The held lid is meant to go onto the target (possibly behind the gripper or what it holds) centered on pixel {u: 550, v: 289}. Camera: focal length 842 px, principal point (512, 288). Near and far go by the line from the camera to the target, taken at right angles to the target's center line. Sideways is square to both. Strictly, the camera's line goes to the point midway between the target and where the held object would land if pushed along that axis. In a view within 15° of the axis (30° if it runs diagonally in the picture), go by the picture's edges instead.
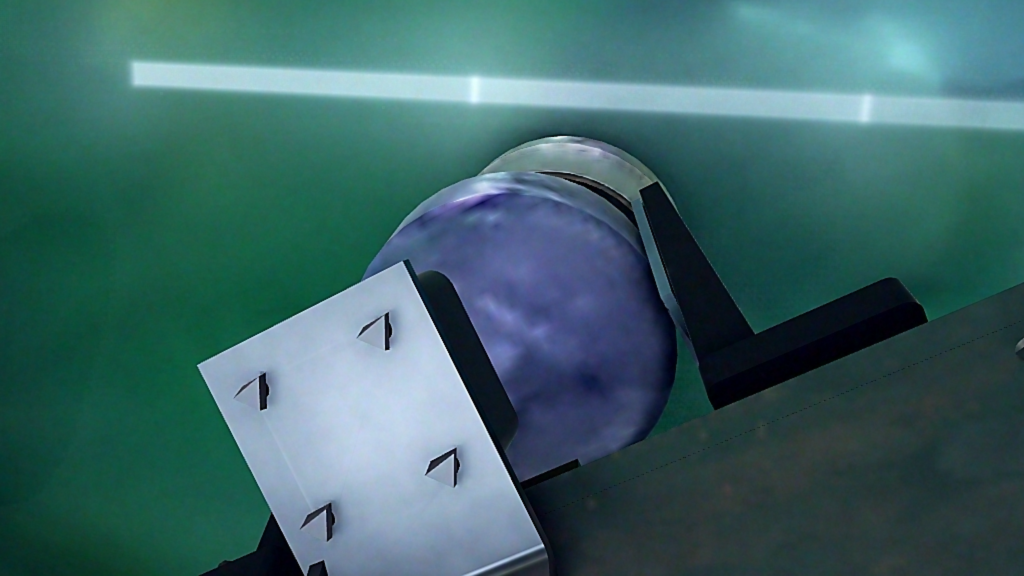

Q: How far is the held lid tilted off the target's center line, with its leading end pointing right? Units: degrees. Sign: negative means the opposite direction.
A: -6
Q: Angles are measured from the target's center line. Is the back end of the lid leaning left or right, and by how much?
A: Right, 6°
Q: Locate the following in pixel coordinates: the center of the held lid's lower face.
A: (517, 318)
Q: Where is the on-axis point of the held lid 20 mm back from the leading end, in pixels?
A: (509, 358)
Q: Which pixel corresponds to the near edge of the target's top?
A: (603, 177)
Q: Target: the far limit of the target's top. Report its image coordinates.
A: (503, 390)
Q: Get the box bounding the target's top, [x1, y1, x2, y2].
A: [429, 165, 678, 403]
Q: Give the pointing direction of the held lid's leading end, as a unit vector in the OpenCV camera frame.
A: [0.08, -0.34, 0.94]
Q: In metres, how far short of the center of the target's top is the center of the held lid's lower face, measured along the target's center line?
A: 0.0219 m
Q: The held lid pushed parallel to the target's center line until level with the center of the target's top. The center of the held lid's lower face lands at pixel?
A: (534, 284)
